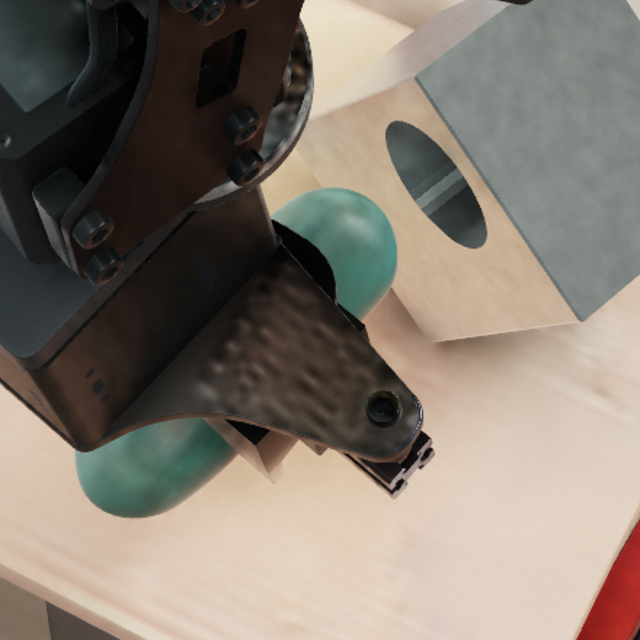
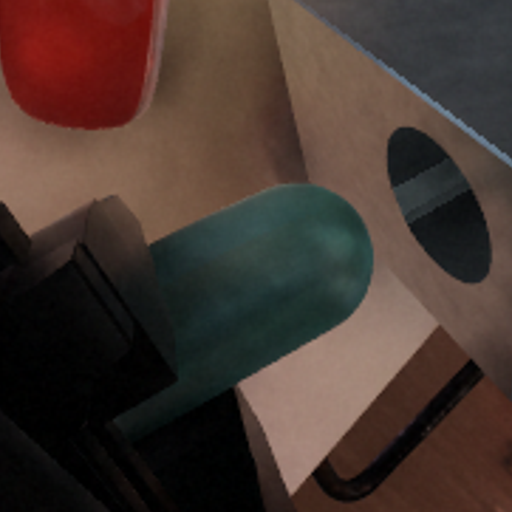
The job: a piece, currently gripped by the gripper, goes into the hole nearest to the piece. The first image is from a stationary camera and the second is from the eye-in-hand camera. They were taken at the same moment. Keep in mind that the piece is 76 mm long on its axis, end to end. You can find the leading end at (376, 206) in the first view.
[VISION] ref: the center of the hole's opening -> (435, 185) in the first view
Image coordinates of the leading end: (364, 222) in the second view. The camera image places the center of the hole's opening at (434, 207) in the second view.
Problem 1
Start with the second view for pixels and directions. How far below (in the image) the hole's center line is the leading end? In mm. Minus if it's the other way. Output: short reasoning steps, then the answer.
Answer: Leading end at (364, 222), hole at (434, 207)
Gap along the axis ≈ 11.7 mm
Pushed straight in, it lands at (427, 186)
Its miss has a component of 21.3 px up in the image
Scale that way ≈ 6.53 px/mm
Offset = 21.3 / 6.53 = 3.3 mm
Answer: -3.3
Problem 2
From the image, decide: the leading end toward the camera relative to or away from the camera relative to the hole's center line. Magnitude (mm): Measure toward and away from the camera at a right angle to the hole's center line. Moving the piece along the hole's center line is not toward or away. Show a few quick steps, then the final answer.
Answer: The second view: leading end at (364, 222), hole at (434, 207)
The first view: leading end at (376, 206), hole at (435, 185)
Let g be the gap along the axis, d the offset away from the second view's camera, and s the offset downward in the second view
s ≈ -3.3 mm
In the second view it looks 10.0 mm out along the axis: 0.92 g + 0.39 d + 0.01 s = 10.0
In the first view it looks -3.7 mm across the axis (down is positive): 0.69 d + 0.72 s = -3.7
Solving: g = 11.7 mm, d = -1.9 mm
Answer: 1.9 mm toward
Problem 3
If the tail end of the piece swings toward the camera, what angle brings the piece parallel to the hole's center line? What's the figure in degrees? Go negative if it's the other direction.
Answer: 13
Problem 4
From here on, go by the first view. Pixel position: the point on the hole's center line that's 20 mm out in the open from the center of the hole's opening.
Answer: (357, 246)
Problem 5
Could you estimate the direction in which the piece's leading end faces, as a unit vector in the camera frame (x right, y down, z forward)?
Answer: [0.68, -0.70, 0.20]
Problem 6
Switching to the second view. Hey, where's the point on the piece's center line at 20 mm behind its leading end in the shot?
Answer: (247, 285)
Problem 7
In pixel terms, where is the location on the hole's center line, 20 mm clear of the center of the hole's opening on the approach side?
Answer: (325, 269)
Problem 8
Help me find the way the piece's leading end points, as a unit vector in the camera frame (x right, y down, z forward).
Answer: [0.88, -0.48, -0.03]
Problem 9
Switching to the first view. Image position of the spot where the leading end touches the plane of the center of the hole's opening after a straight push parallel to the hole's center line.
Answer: (422, 170)
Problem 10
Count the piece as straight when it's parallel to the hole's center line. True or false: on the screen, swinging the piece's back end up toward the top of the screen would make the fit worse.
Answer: False
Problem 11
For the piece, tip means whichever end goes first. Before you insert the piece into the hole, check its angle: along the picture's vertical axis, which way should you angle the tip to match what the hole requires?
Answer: Down
